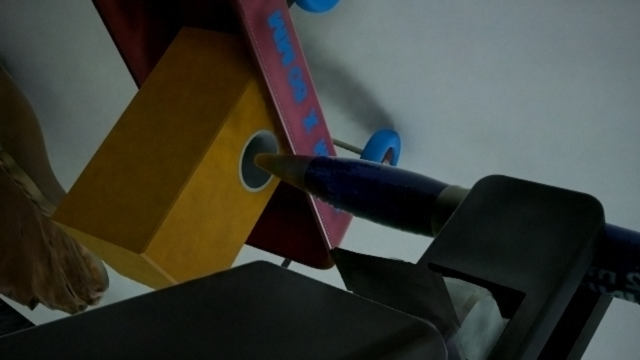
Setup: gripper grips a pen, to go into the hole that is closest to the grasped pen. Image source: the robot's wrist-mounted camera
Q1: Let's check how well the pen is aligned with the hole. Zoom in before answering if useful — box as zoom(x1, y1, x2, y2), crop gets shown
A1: zoom(130, 40, 380, 290)
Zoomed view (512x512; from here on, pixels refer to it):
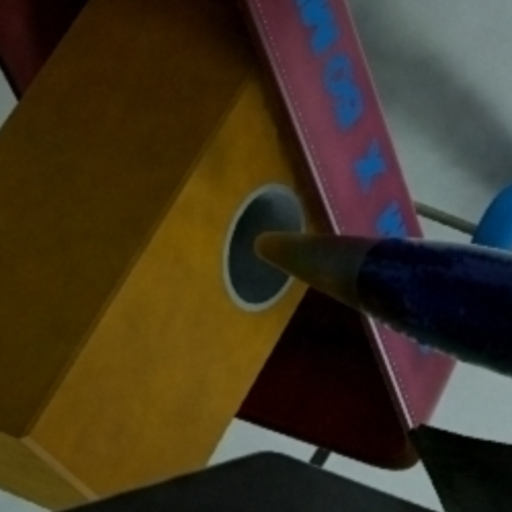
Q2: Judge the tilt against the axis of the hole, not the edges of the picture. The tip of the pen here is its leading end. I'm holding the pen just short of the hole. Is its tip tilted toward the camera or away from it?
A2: Away from the camera.
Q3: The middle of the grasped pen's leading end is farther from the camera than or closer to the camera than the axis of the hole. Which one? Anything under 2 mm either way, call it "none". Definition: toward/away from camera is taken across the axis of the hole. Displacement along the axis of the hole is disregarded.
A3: Closer
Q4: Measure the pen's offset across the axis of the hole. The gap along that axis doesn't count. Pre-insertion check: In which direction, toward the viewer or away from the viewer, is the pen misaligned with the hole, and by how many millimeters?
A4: Toward the viewer, 9.0 mm
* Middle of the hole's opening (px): (265, 247)
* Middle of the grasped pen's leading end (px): (261, 244)
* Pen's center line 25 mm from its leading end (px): (431, 291)
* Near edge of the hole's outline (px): (231, 238)
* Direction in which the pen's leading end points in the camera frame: [-0.73, -0.21, 0.65]
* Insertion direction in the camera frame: [-0.82, -0.22, 0.52]
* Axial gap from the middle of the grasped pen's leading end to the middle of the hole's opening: 5.9 mm
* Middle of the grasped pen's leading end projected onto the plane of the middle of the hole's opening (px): (220, 233)
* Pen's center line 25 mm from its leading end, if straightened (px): (452, 295)
